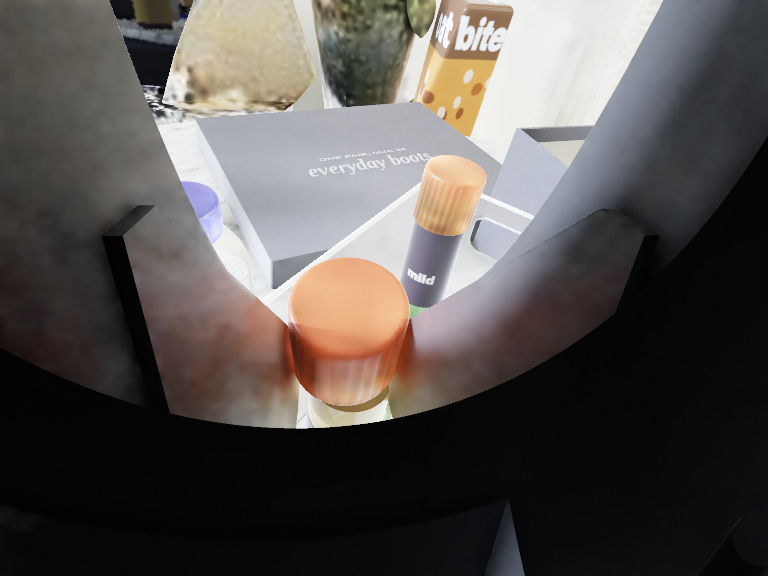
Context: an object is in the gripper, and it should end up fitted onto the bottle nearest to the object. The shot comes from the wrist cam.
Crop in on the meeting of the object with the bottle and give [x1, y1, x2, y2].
[200, 210, 470, 480]
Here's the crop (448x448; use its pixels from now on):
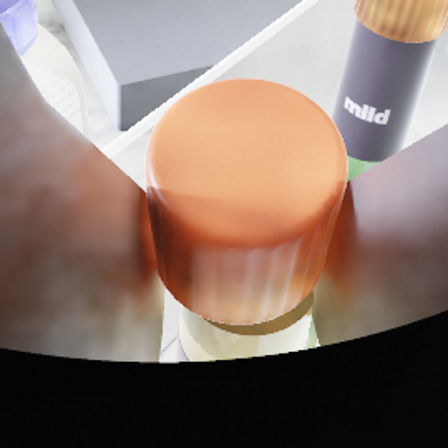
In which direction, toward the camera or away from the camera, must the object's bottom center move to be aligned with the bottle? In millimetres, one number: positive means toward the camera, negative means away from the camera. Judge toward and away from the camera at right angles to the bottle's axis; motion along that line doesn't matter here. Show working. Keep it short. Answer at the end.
Bottom at (240, 242), bottle at (251, 274)
Gap along the axis ≈ 10.8 mm
Pushed straight on, it lands at (235, 287)
Its miss has a component of 14.9 px toward the camera
Scale that way ≈ 5.65 px/mm
Offset = 14.9 / 5.65 = 2.6 mm
=> -2.6
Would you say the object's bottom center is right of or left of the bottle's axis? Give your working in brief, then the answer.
Bottom at (240, 242), bottle at (251, 274)
Gap along the axis ≈ 10.8 mm
Pushed straight on, it lands at (235, 287)
Its miss has a component of 14.3 px left
Scale that way ≈ 6.75 px/mm
Offset = 14.3 / 6.75 = 2.1 mm
=> left
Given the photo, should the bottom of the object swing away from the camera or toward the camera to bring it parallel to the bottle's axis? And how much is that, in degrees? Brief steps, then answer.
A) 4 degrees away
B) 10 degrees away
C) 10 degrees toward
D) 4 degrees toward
Bottom at (240, 242)
20 mm back along its center line: (248, 160)
If it were straight, that would be at (253, 138)
The difference has a component of 21.1 px toward the camera
At about 6.04 px/mm, that's 21.1 / 6.04 = 3.5 mm
Its upper end leans asin(3.5 / 20) = 10° that way, so its bottom points away from the camera
=> C
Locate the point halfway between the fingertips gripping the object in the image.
(228, 235)
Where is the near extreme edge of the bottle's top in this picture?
(244, 335)
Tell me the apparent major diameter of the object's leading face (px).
173 px
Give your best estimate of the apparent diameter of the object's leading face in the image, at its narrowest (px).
155 px
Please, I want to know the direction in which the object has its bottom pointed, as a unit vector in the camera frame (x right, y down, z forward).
[-0.11, 0.59, 0.80]
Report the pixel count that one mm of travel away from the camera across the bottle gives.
5.5
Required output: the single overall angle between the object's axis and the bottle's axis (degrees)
10 degrees
